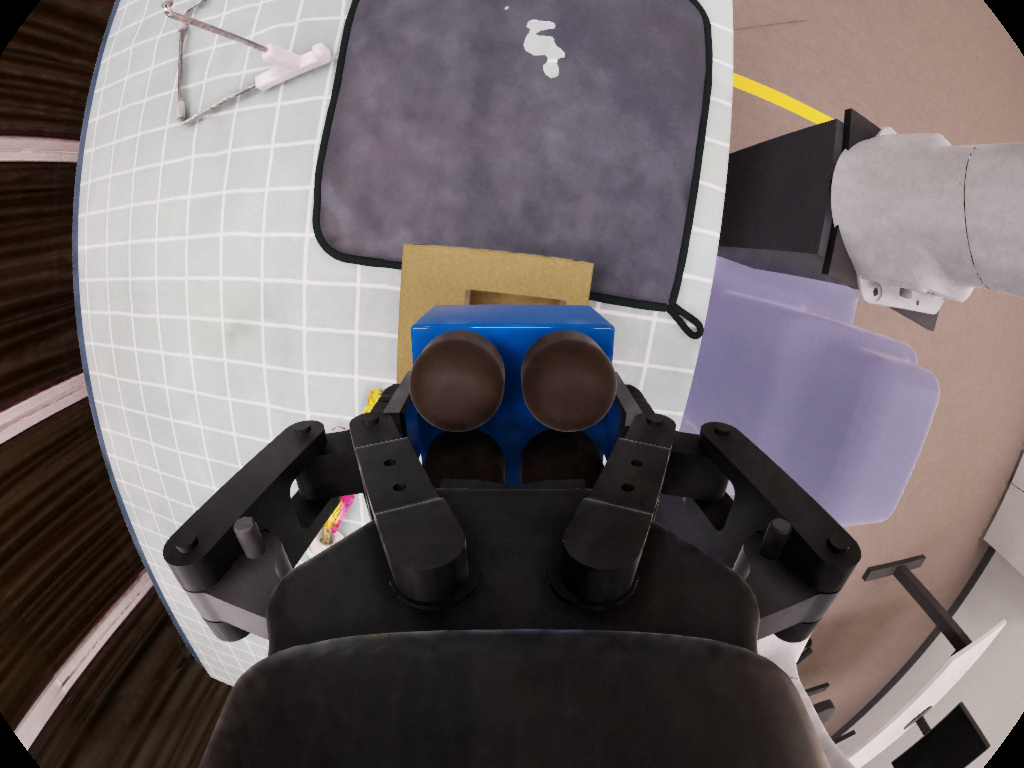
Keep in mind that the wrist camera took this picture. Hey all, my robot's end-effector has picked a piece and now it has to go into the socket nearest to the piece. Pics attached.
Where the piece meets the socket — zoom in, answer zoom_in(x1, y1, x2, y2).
zoom_in(330, 220, 630, 520)
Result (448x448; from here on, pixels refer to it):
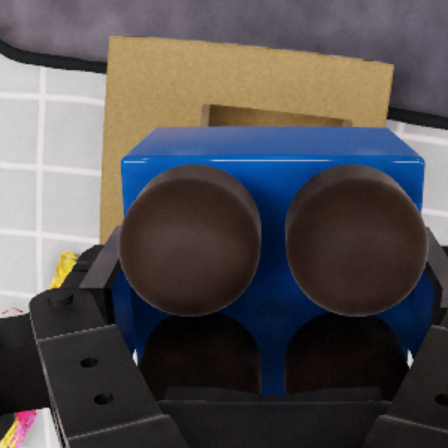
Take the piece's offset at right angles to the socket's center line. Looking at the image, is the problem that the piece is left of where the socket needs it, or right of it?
It's right of it.
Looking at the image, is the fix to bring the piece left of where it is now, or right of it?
The fix is to bring it left.
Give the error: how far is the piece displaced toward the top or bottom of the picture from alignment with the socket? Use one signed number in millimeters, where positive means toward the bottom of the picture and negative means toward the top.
-9 mm
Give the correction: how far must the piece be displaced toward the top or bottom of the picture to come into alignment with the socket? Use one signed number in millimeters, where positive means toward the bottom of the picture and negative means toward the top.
+9 mm
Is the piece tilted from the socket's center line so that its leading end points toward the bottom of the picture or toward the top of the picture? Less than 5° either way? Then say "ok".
ok
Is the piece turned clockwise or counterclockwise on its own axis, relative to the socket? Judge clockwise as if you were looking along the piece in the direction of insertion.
Counterclockwise
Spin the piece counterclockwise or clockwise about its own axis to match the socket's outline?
Clockwise
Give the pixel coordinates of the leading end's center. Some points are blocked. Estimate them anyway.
(271, 239)
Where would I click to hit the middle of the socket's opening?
(269, 184)
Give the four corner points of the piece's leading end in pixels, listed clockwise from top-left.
(152, 127), (391, 127), (377, 340), (165, 340)
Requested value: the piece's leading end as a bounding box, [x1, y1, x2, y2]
[152, 127, 391, 340]
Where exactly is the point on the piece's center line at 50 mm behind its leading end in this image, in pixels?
(273, 324)
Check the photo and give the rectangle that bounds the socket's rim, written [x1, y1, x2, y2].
[190, 103, 353, 262]
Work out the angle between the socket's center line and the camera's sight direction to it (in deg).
13°
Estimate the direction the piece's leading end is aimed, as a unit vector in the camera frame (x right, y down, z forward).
[-0.01, -0.34, 0.94]
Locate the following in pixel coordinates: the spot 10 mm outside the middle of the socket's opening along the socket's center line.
(269, 190)
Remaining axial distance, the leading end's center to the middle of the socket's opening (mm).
Unclear from nearly end-on: roughly 92 to 120 mm. A look from the side would settle it.
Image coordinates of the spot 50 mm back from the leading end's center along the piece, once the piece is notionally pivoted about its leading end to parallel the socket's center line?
(270, 321)
